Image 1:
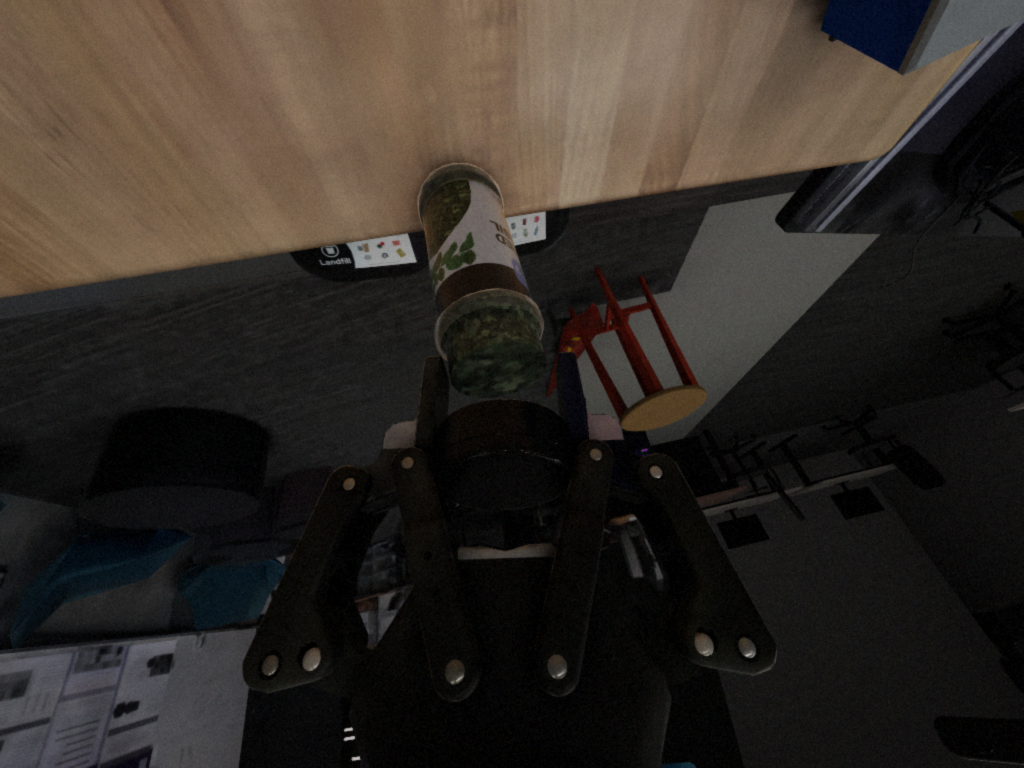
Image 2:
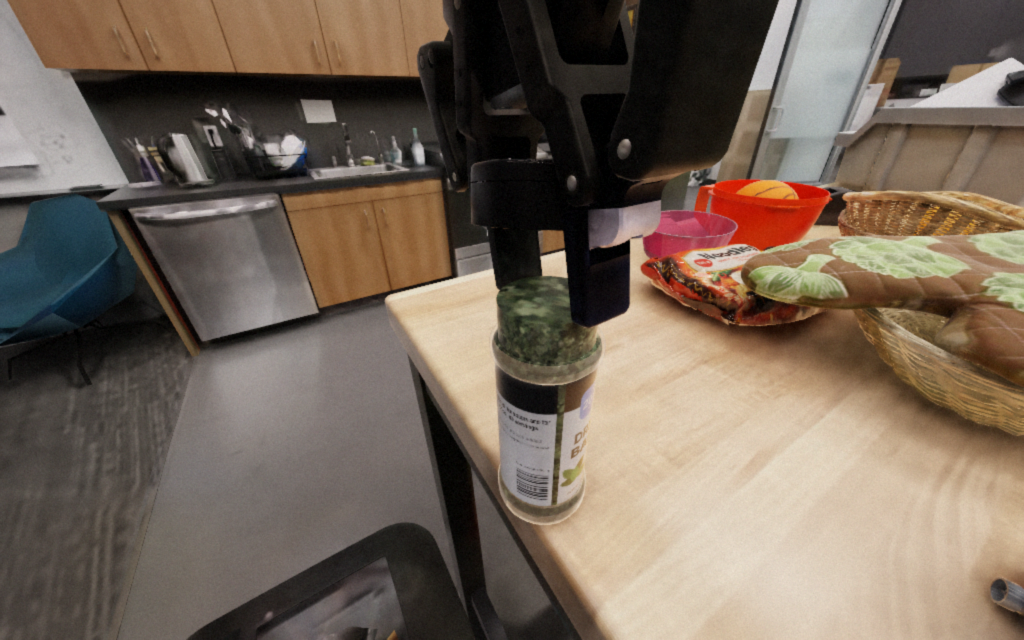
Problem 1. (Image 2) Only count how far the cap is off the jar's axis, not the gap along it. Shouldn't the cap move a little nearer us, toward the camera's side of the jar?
Yes

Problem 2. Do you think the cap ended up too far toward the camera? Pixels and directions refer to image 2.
No

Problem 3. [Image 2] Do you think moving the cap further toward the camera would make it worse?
No

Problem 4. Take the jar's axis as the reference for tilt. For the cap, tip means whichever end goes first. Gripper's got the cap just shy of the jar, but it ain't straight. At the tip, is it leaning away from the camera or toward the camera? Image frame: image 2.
Toward

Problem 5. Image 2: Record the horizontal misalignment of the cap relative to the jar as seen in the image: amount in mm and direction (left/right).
3.9 mm left

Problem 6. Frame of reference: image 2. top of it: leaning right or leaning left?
right
